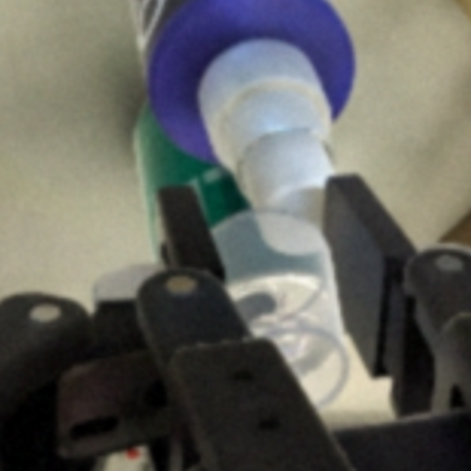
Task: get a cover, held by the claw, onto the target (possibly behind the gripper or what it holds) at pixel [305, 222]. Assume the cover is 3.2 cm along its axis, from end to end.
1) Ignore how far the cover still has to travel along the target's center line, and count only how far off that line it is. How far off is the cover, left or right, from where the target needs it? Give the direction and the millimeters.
10.6 mm left

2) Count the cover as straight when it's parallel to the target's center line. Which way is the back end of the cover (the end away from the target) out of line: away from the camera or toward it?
Toward it
